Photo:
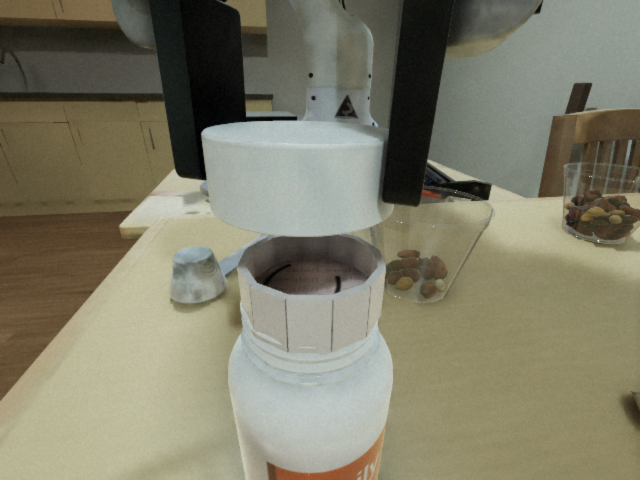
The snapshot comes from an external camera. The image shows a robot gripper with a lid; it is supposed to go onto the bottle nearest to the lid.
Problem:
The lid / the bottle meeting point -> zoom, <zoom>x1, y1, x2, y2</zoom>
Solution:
<zoom>150, 90, 410, 350</zoom>
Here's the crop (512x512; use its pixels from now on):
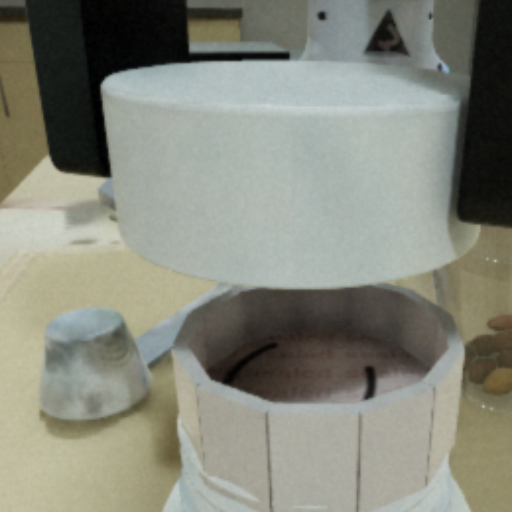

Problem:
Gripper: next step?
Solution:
Move the lid 2 mm right and 3 mm closer to the camera. Then slide it straight on.

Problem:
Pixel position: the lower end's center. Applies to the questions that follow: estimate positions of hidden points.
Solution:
(301, 216)

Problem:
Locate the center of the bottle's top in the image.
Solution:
(319, 329)

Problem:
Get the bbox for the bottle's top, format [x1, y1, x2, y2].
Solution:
[171, 274, 465, 414]

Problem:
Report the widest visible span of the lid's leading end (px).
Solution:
360

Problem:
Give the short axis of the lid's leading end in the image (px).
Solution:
118

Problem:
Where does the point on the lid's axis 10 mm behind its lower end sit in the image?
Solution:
(301, 137)

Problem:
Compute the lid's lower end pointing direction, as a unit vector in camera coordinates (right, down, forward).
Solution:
[-0.02, 0.90, 0.43]

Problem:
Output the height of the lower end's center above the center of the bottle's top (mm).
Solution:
15

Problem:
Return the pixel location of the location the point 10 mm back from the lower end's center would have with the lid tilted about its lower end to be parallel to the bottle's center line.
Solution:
(300, 136)

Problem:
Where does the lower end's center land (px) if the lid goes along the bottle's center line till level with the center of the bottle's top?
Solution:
(303, 320)

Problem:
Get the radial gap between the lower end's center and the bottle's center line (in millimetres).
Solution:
3
